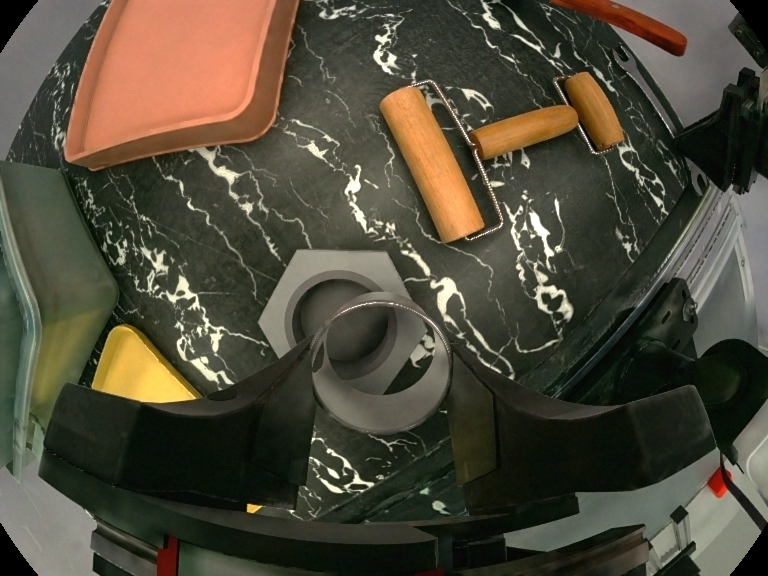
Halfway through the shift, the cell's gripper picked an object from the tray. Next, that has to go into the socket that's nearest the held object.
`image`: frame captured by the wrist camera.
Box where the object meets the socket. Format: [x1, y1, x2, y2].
[240, 180, 580, 520]
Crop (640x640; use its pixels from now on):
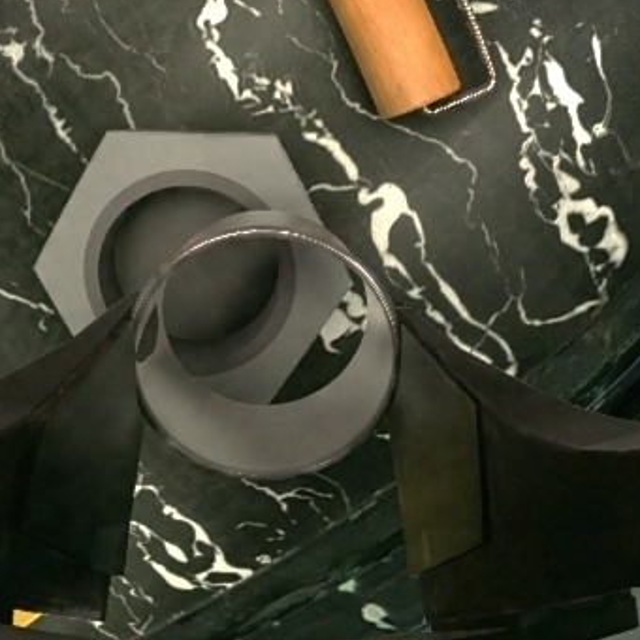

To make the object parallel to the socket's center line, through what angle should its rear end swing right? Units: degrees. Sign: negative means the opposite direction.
0

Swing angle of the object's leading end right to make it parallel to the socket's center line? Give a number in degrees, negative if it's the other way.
0

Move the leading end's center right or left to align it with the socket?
Left

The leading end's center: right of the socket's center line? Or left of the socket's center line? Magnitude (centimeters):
Right, 2.47 cm
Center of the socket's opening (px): (187, 278)
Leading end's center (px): (264, 313)
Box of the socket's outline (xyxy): [98, 185, 280, 363]
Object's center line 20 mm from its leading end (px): (264, 340)
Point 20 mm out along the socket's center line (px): (177, 296)
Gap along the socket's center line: 2.80 cm
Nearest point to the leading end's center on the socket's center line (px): (172, 305)
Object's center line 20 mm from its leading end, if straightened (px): (263, 341)
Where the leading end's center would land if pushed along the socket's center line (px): (265, 285)
